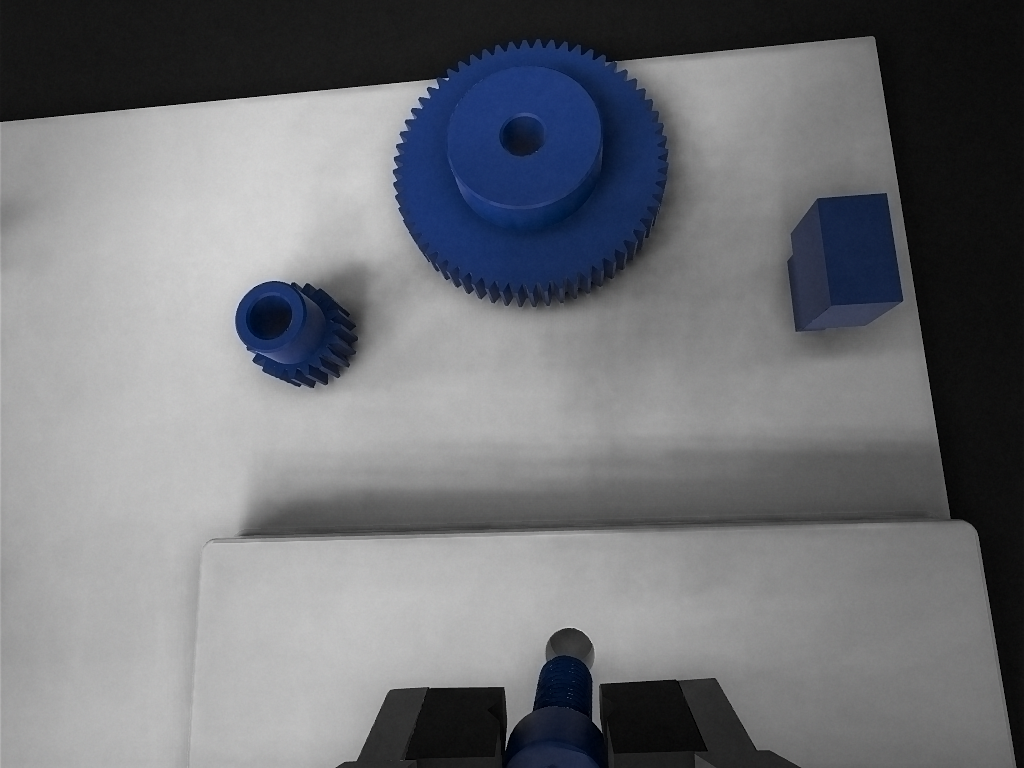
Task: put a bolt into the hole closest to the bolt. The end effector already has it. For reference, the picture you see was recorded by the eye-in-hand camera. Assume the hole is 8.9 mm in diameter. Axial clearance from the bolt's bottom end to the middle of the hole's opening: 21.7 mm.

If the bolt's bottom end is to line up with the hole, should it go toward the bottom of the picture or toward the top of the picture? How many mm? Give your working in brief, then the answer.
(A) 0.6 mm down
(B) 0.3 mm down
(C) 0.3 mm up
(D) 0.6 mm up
Leading end at [565, 680], hole at [570, 653]
Gap along the axis ≈ 21.7 mm
Pushed straight in, it lands at [568, 650]
Its miss has a component of 3.5 px toward the top of the picture
Scale that way ≈ 5.66 px/mm
Offset = 3.5 / 5.66 = 0.6 mm
Answer: A

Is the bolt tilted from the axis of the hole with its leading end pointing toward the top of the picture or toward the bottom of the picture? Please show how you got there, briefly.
Leading end at [565, 680]
20 mm back along its center line: [558, 756]
If it were straight, that would be at [561, 722]
The difference has a component of 35.2 px toward the bottom of the picture
At about 8.77 px/mm, that's 35.2 / 8.77 = 4.0 mm
Its rear end leans asin(4.0 / 20) = 12° that way, so its leading end points toward the top of the picture
Answer: up

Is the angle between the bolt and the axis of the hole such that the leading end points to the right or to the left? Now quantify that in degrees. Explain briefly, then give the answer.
Leading end at [565, 680]
20 mm back along its center line: [558, 756]
If it were straight, that would be at [561, 722]
The difference has a component of 3.4 px to the left
At about 8.09 px/mm, that's 3.4 / 8.09 = 0.4 mm
Its rear end leans asin(0.4 / 20) = 1° that way, so its leading end points to the right
Answer: right, 1 degree

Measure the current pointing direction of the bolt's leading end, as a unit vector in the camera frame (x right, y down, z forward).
[0.13, -0.01, 0.99]
